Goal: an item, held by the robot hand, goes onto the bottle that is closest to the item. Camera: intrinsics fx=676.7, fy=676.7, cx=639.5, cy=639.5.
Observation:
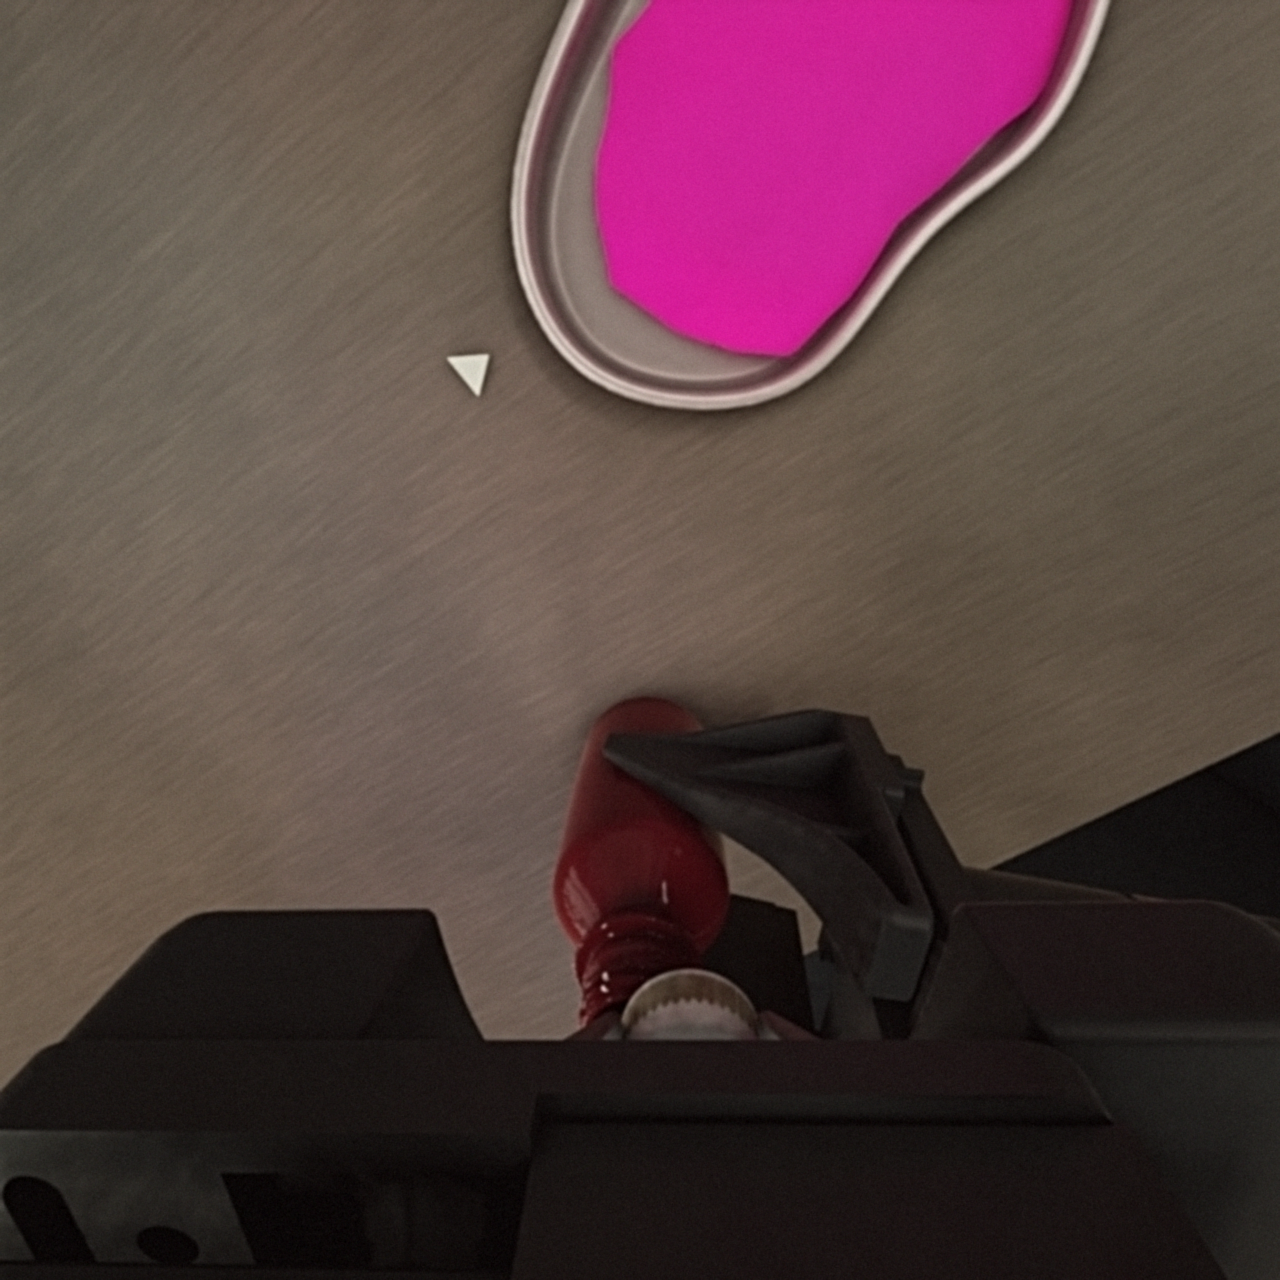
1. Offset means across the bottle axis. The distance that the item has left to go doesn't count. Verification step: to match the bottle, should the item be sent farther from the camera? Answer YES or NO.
YES
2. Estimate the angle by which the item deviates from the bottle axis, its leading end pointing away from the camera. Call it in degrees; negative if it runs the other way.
12
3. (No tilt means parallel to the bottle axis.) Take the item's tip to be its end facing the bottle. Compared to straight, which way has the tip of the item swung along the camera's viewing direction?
Away from the camera
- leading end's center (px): (689, 1033)
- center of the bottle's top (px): (634, 1034)
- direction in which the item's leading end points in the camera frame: [0.03, -0.12, 0.99]
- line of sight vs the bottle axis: 49°
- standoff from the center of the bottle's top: 6.8 mm
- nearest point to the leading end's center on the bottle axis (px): (633, 1061)
